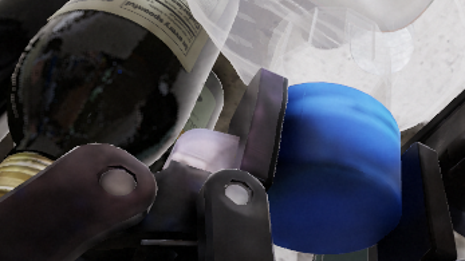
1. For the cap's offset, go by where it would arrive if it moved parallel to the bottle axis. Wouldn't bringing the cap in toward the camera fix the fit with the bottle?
Yes

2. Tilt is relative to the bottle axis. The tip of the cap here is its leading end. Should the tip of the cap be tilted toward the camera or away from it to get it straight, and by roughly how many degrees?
Away from the camera, 11°

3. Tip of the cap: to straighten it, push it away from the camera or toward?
Away

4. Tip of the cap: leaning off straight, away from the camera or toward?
Toward
